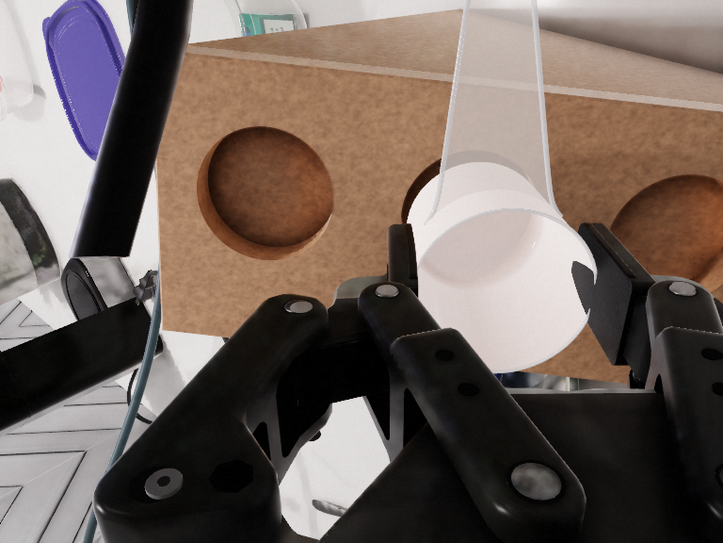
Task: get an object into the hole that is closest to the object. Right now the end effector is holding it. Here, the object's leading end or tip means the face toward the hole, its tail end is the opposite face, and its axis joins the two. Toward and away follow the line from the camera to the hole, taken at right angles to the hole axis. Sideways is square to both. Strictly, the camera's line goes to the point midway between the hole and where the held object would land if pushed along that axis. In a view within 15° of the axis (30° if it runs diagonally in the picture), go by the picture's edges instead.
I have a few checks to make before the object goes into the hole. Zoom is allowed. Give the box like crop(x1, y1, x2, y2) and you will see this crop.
crop(360, 110, 600, 350)
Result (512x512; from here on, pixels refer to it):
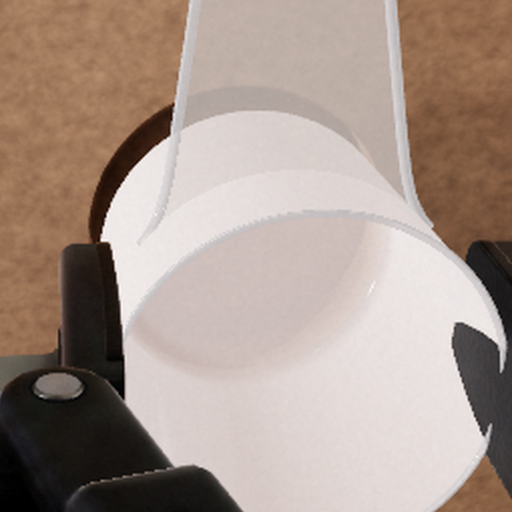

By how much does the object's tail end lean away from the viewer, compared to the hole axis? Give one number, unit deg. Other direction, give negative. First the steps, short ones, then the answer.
Leading end at (242, 246)
30 mm back along its center line: (278, 332)
If it were straight, that would be at (269, 320)
The difference has a component of 14.9 px away from the viewer
At about 6.96 px/mm, that's 14.9 / 6.96 = 2.1 mm
Its tail end leans asin(2.1 / 30) = 4° that way, so its leading end points toward the viewer
Answer: 4
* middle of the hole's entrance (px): (236, 233)
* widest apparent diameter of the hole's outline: 301 px
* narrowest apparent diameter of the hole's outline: 278 px
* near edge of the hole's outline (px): (186, 96)
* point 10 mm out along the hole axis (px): (243, 254)
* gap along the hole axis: 6.1 mm
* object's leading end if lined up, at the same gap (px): (240, 246)
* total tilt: 4°
